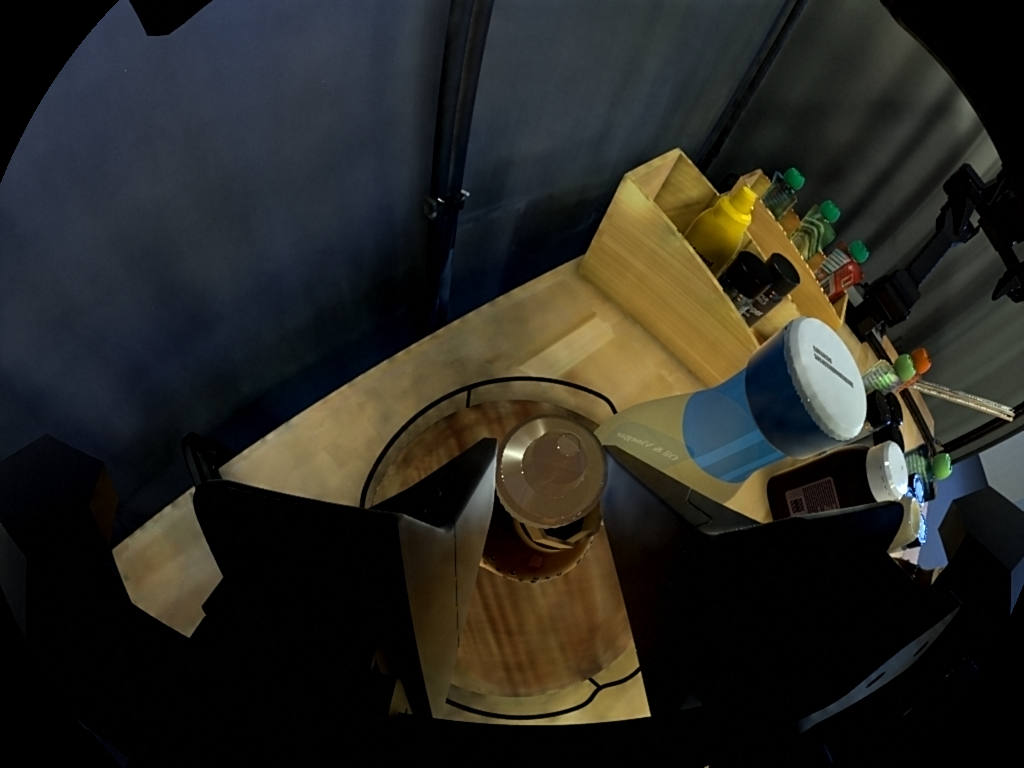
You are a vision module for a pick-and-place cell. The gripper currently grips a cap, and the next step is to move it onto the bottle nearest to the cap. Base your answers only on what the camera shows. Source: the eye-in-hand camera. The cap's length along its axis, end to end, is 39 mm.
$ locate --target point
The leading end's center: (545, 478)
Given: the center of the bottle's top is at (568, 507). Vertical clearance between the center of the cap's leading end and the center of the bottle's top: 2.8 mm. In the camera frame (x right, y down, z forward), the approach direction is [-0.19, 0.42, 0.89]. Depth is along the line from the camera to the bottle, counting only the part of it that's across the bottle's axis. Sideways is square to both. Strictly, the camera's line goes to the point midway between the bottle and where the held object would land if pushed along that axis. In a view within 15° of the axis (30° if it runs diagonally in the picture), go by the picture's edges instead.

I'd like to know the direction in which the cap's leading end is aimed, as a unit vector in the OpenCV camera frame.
[-0.03, 0.41, 0.91]
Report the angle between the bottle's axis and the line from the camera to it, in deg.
20 deg
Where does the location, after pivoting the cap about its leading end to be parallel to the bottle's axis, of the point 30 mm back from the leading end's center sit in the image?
(581, 451)
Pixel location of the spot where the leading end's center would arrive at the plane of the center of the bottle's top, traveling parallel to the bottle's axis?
(543, 479)
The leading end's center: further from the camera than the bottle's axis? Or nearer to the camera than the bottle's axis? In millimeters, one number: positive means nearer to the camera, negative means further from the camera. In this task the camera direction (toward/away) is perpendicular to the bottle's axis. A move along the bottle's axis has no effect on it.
3.1
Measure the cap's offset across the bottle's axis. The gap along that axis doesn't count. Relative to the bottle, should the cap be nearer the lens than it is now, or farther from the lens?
Farther
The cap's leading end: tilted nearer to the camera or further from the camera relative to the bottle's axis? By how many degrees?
further, 9 deg
